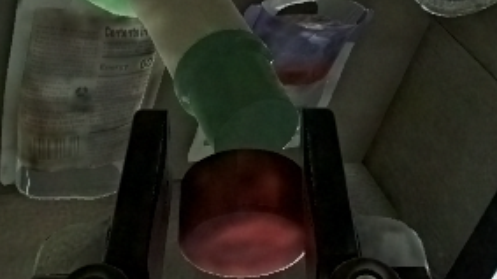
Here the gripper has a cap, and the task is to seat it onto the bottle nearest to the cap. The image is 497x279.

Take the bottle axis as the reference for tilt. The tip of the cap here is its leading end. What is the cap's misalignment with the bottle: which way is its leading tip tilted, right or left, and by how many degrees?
Right, 21 degrees
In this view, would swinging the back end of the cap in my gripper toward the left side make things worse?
Yes
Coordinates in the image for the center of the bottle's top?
(257, 134)
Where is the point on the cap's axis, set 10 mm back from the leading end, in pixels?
(245, 230)
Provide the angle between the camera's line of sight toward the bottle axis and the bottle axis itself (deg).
52
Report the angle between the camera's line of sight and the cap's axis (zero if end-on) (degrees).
56
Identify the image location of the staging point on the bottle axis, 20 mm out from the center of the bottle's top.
(295, 203)
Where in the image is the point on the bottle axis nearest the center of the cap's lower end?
(278, 172)
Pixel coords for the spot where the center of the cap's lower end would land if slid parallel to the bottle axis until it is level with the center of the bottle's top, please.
(224, 146)
